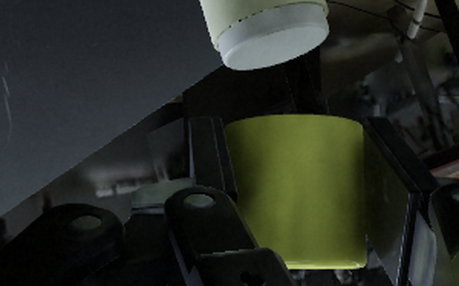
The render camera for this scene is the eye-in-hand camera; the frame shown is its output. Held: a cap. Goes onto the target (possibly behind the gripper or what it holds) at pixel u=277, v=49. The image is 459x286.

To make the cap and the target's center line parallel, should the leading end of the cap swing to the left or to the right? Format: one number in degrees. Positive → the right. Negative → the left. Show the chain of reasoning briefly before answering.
Leading end at [292, 129]
20 mm back along its center line: [293, 220]
If it were straight, that would be at [319, 217]
The difference has a component of 25.5 px to the left
At about 4.71 px/mm, that's 25.5 / 4.71 = 5.4 mm
Its rear end leans asin(5.4 / 20) = 16° that way, so its leading end points to the right
Answer: -16
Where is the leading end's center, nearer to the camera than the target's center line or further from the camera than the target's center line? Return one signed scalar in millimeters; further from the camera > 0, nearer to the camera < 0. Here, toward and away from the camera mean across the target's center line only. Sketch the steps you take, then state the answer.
Leading end at [292, 129], target at [277, 49]
Gap along the axis ≈ 18.6 mm
Pushed straight on, it lands at [268, 51]
Its miss has a component of 0.6 px nearer to the camera
Scale that way ≈ 1.33 px/mm
Offset = 0.6 / 1.33 = 0.5 mm
Answer: -0.5
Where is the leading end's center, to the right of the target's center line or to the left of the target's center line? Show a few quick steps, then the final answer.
Leading end at [292, 129], target at [277, 49]
Gap along the axis ≈ 18.6 mm
Pushed straight on, it lands at [268, 51]
Its miss has a component of 8.7 px to the left
Scale that way ≈ 4.48 px/mm
Offset = 8.7 / 4.48 = 1.9 mm
Answer: left
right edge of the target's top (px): [330, 32]
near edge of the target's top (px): [272, 32]
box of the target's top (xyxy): [224, 25, 330, 71]
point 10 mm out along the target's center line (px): [289, 90]
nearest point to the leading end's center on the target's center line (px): [301, 126]
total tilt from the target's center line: 16°
